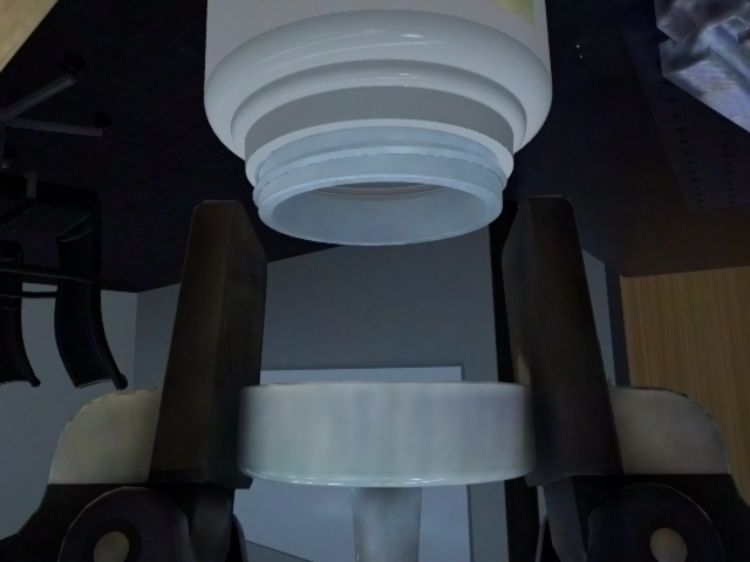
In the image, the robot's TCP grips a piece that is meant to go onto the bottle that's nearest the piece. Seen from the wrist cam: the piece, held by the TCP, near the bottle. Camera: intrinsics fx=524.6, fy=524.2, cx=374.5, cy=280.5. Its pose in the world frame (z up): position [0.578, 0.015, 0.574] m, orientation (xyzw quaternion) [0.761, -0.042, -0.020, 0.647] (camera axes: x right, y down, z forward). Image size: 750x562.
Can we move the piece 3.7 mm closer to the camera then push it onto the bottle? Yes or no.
No. Swing the piece's rear end 5° farther from the camera, pivoting on its leading end. Then make that move, and slide it straight on.
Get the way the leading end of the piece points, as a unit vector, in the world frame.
[0.01, -0.08, -1.00]
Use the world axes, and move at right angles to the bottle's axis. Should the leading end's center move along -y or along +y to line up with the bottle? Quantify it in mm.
+y, 3.7 mm
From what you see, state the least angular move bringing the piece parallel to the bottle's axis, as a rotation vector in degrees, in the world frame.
[5, 1, 0]
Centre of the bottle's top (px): [380, 219]
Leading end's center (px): [385, 388]
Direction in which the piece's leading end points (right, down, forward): [-0.01, -0.97, 0.24]
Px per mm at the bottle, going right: 7.0
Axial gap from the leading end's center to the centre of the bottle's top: 23.7 mm
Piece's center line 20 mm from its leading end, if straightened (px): [388, 538]
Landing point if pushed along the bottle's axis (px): [381, 226]
